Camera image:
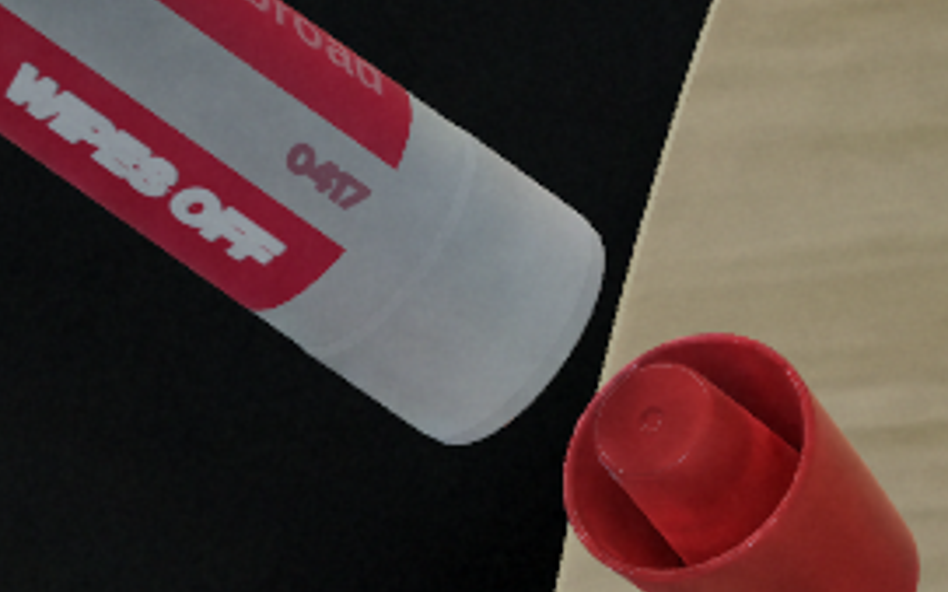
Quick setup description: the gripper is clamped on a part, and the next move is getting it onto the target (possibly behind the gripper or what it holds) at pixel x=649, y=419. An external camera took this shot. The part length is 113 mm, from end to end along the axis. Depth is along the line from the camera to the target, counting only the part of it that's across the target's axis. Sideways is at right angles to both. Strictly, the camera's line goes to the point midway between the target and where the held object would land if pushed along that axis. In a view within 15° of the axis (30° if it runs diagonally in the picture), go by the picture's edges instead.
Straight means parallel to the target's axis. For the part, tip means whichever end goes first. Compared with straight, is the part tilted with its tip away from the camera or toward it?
It's tilted with its tip toward the camera.

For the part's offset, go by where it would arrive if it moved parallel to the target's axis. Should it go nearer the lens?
Yes

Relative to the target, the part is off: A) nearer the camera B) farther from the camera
B

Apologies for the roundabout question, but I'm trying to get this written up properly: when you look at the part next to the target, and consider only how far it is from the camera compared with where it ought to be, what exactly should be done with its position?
Move it closer to the camera
